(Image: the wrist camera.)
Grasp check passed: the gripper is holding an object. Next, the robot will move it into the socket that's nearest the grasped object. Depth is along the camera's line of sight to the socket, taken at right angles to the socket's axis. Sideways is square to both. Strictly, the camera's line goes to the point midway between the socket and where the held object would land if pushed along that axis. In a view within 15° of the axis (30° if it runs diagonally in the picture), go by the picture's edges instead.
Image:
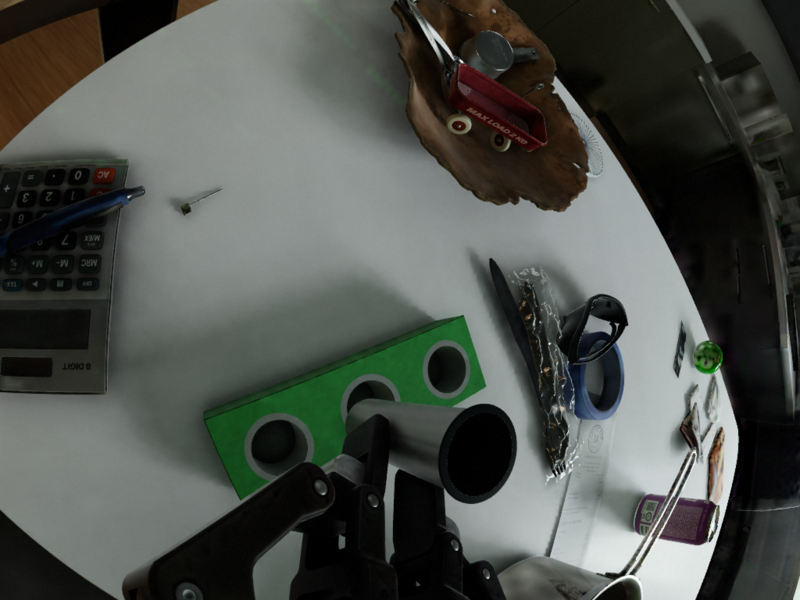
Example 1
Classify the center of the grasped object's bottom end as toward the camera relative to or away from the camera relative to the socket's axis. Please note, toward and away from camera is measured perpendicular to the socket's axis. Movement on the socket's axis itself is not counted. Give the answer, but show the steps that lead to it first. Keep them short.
Leading end at (369, 424), socket at (371, 406)
Gap along the axis ≈ 33.2 mm
Pushed straight in, it lands at (345, 417)
Its miss has a component of 23.4 px toward the camera
Scale that way ≈ 1.57 px/mm
Offset = 23.4 / 1.57 = 14.9 mm
Final answer: toward
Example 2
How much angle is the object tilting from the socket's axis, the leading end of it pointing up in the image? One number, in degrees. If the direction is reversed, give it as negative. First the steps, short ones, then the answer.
Leading end at (369, 424)
50 mm back along its center line: (425, 441)
If it were straight, that would be at (425, 441)
The difference has a component of 0.6 px up in the image
At about 2.58 px/mm, that's 0.6 / 2.58 = 0.2 mm
Its tail end leans asin(0.2 / 50) = 0° that way
Final answer: 0
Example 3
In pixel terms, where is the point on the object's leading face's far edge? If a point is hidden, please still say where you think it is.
(392, 430)
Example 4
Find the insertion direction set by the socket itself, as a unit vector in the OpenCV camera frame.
[-0.49, 0.16, 0.86]
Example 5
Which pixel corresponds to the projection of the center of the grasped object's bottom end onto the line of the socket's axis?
(399, 412)
